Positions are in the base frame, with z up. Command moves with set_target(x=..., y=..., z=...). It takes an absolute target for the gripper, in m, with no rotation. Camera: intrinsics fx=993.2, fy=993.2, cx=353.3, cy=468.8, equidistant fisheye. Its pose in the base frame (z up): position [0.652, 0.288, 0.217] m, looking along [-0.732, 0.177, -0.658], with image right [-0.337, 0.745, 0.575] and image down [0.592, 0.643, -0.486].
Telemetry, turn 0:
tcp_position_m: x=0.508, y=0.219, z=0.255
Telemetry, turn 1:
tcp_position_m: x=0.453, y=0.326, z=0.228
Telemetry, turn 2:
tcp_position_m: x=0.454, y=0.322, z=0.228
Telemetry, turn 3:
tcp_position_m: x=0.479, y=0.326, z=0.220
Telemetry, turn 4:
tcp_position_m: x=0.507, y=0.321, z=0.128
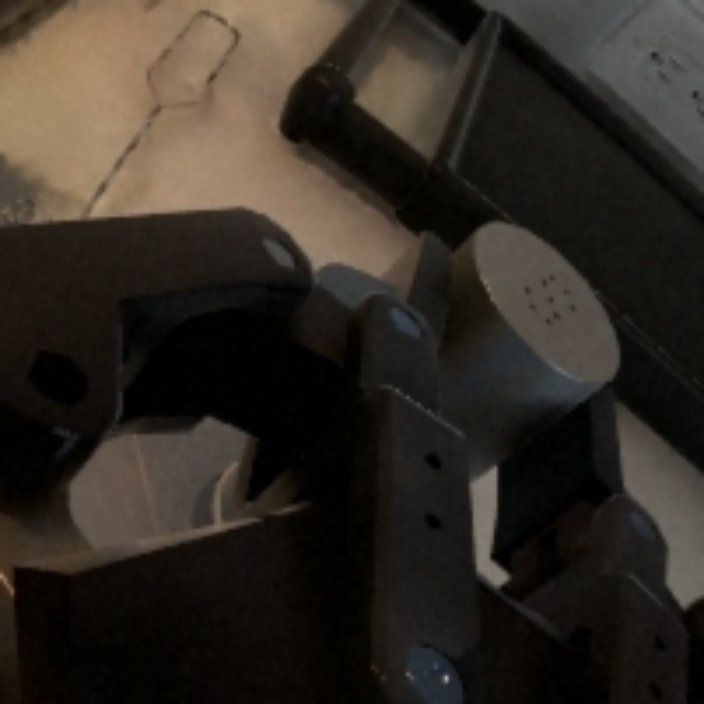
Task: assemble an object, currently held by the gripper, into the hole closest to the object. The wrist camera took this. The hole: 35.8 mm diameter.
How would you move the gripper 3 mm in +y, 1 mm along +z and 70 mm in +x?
set_target(x=0.577, y=0.324, z=0.129)
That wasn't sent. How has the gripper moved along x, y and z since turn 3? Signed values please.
x=0.028, y=-0.005, z=-0.092
